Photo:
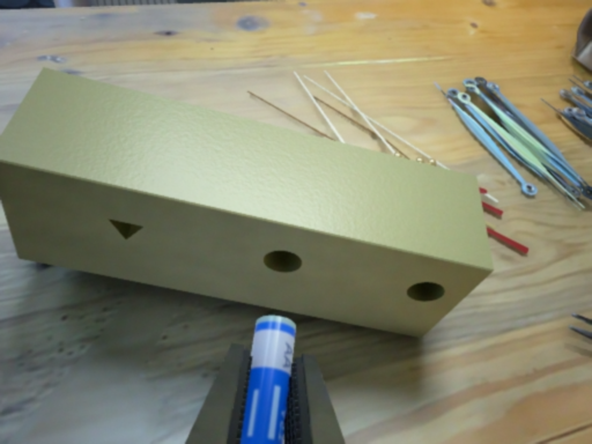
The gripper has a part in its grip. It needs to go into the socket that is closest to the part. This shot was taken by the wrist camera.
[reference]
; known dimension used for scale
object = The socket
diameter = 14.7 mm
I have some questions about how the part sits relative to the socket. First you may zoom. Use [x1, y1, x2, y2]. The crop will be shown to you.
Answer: [150, 164, 430, 444]
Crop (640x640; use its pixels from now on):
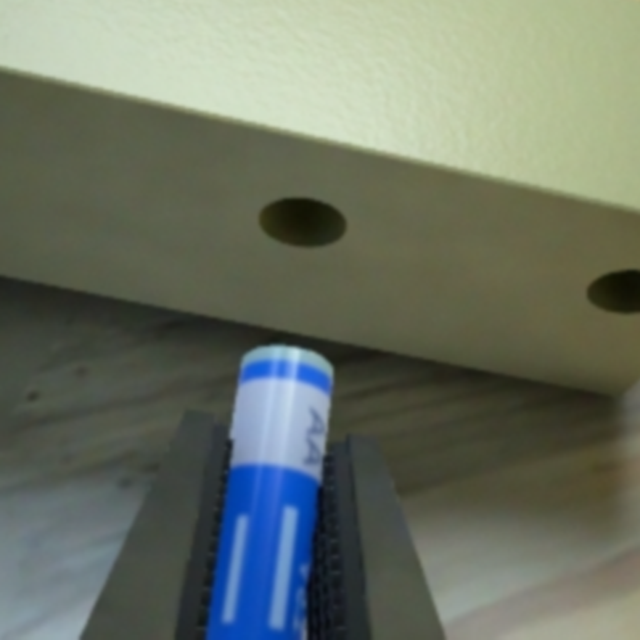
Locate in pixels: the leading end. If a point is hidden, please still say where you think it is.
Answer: x=288, y=363
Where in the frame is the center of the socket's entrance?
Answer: x=302, y=223
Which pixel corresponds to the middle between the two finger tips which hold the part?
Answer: x=269, y=504
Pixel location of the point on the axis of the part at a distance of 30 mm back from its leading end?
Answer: x=260, y=564
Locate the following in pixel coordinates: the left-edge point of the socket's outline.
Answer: x=258, y=218
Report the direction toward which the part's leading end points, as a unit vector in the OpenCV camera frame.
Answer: [0.11, -0.82, 0.56]
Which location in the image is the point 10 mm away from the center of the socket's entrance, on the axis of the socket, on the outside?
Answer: x=296, y=274
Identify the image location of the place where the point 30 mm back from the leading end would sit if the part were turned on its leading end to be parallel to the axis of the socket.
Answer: x=266, y=560
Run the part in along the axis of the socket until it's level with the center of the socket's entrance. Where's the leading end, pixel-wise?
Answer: x=304, y=222
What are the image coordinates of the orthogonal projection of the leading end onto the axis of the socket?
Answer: x=286, y=364
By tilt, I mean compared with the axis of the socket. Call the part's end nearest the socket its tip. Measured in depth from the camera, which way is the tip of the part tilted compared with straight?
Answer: Toward the camera
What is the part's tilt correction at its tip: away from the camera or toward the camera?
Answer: The tip needs 4° away from the camera.
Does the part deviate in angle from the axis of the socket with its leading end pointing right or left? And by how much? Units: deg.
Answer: right, 1°
